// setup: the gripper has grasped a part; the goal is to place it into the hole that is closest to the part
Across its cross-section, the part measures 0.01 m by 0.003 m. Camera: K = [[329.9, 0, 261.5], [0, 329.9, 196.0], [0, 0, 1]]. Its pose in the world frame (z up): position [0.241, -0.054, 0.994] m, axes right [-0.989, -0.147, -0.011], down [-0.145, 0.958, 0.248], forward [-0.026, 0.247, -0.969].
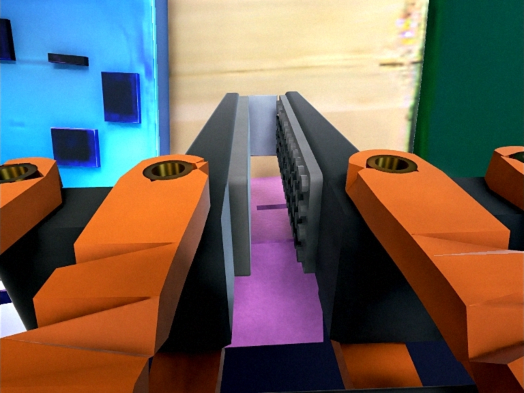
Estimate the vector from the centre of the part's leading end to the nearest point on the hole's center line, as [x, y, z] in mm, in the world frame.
[-2.5, -0.6, -5.0]
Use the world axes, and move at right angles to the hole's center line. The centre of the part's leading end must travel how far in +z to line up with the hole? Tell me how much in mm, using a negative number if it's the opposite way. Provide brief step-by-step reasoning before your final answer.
Move right ≈ 2.5 mm, along [-0.98, -0.22, -0.01]
Move away from the camera ≈ 5.0 mm, along [0.01, 0.00, -1.00]
z: 2.5 × -0.01 + 5.0 × -1.0 = -5.0 mm
Answer: -5.0
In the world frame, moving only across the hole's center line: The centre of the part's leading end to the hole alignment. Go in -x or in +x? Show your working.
Move right ≈ 2.5 mm, along [-0.98, -0.22, -0.01]
Move away from the camera ≈ 5.0 mm, along [0.01, 0.00, -1.00]
x: 2.5 × -0.98 + 5.0 × 0.01 = -2.4 mm
Answer: -x
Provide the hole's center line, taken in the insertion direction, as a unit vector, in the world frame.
[-0.22, 0.98, 0.00]
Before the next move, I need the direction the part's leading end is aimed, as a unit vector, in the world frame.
[-0.17, 0.99, 0.00]
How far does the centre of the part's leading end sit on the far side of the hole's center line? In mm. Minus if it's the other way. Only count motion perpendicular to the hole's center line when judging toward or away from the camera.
-5.0
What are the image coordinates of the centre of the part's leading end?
[263, 155]
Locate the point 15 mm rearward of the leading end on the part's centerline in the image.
[262, 110]
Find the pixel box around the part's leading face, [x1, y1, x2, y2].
[248, 154, 277, 156]
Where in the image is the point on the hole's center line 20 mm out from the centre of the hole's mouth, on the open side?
[270, 153]
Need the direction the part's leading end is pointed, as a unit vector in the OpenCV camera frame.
[0.02, 0.97, 0.24]
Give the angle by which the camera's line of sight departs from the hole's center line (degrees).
74
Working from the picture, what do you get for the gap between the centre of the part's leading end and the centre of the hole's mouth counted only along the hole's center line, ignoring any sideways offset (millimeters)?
20.2
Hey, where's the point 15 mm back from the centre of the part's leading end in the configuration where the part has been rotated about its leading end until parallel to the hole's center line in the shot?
[259, 110]
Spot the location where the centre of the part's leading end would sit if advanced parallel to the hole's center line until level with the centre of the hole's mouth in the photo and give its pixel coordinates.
[267, 211]
